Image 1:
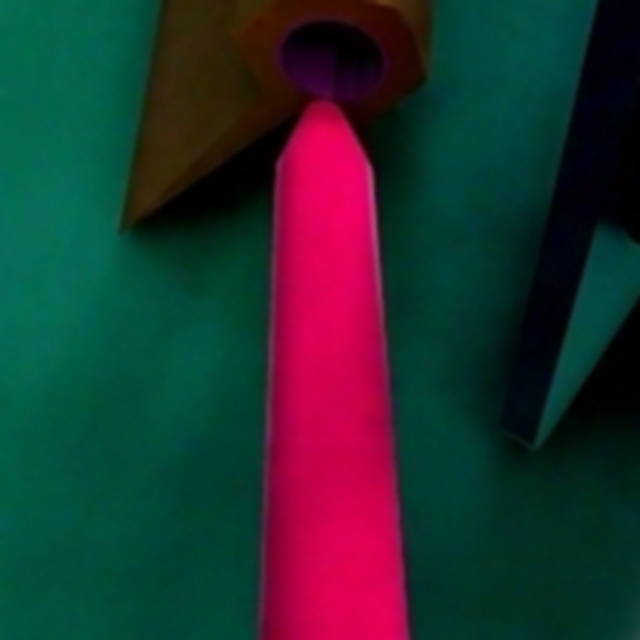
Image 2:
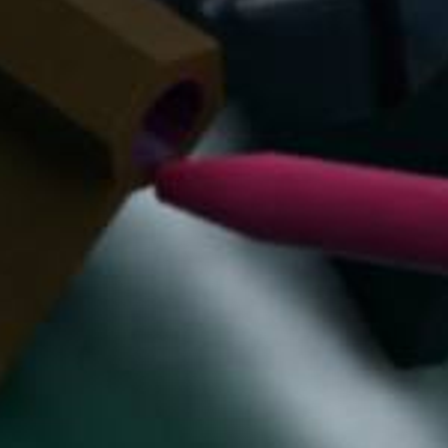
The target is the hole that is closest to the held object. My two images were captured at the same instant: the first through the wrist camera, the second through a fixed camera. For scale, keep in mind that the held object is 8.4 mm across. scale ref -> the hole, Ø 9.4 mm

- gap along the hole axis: 0.0017 m
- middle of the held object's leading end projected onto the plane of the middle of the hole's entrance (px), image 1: [324, 106]
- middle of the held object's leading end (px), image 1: [322, 120]
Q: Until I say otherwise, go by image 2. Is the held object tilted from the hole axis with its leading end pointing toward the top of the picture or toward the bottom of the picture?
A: down
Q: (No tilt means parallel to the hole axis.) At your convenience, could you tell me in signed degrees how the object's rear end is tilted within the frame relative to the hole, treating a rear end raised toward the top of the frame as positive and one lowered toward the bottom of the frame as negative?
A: +20.8°
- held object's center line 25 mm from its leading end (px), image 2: [386, 217]
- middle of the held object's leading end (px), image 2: [166, 182]
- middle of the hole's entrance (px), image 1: [332, 60]
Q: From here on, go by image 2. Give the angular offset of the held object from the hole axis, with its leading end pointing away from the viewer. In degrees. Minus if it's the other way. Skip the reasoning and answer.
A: 12.4
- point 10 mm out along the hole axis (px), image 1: [322, 147]
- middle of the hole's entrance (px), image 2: [168, 122]
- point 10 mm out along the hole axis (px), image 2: [248, 176]
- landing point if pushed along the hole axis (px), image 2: [152, 173]
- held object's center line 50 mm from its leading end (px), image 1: [329, 445]
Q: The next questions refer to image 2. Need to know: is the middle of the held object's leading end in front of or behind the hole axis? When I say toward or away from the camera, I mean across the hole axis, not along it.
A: behind
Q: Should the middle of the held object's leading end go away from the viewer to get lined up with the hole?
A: no
